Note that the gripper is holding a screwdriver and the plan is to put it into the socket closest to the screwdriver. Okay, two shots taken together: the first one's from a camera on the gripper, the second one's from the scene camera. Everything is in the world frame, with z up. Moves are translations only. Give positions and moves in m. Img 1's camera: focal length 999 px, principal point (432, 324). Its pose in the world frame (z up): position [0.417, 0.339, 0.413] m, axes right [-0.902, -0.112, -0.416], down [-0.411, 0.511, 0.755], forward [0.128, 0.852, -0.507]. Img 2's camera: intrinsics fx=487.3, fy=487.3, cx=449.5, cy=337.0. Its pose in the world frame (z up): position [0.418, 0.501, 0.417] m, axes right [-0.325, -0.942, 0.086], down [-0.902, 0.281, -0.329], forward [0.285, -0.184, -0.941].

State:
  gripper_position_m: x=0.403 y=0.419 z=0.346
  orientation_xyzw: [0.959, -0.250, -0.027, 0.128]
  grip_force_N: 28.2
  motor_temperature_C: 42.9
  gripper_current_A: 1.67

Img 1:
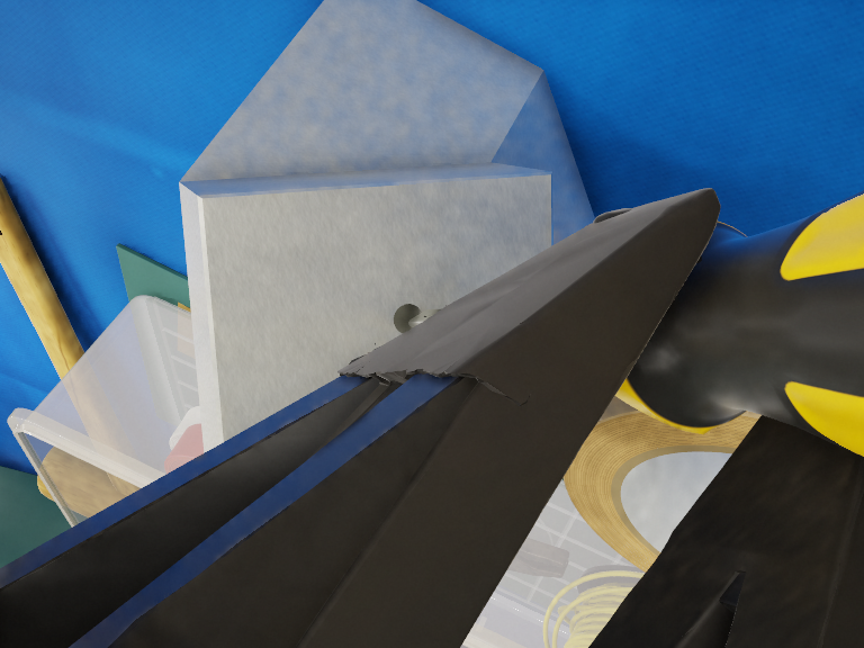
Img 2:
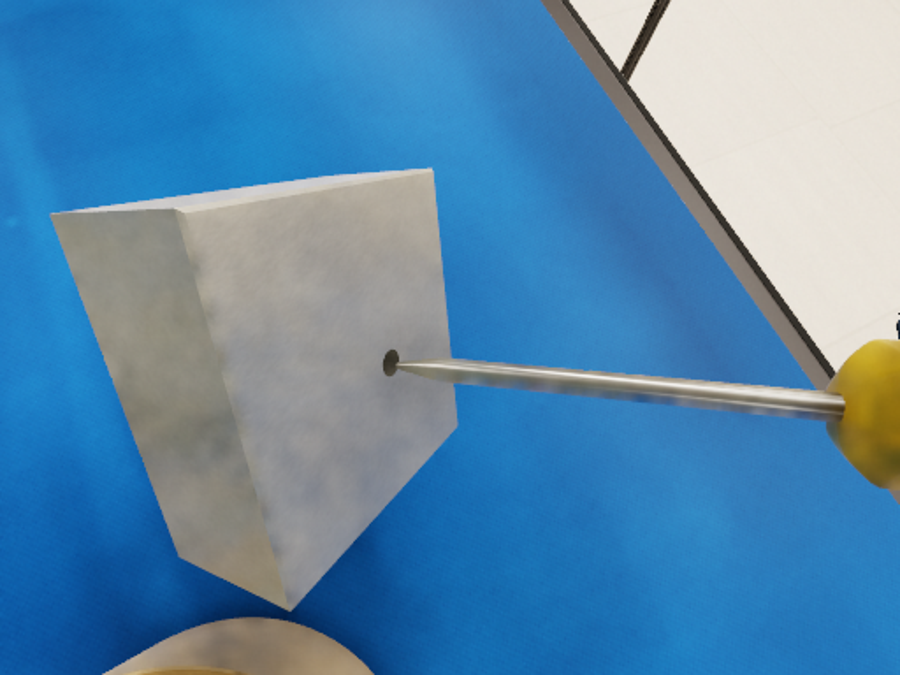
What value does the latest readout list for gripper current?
1.67 A
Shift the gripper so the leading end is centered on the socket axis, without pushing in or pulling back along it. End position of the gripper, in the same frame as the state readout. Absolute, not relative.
x=0.403 y=0.419 z=0.346
